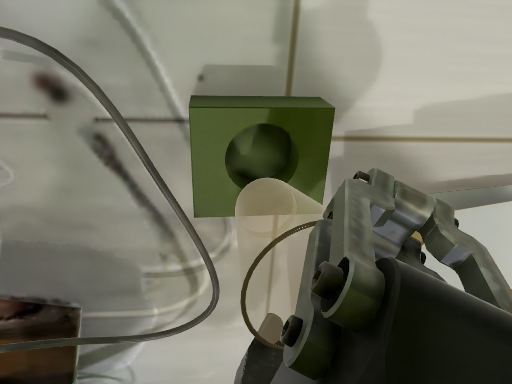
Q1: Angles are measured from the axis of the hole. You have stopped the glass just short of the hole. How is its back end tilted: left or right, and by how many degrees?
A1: Right, 7°
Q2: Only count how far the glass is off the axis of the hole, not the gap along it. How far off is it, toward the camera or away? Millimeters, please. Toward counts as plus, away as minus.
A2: -29.1 mm
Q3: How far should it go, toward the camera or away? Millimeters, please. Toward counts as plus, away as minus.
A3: +29.1 mm
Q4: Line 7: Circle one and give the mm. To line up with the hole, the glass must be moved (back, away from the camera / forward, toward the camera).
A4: Forward, toward the camera, 29.1 mm
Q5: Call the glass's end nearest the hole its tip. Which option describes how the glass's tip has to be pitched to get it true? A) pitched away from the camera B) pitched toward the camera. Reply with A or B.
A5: B
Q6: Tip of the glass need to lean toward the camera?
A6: Yes
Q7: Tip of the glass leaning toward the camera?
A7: No
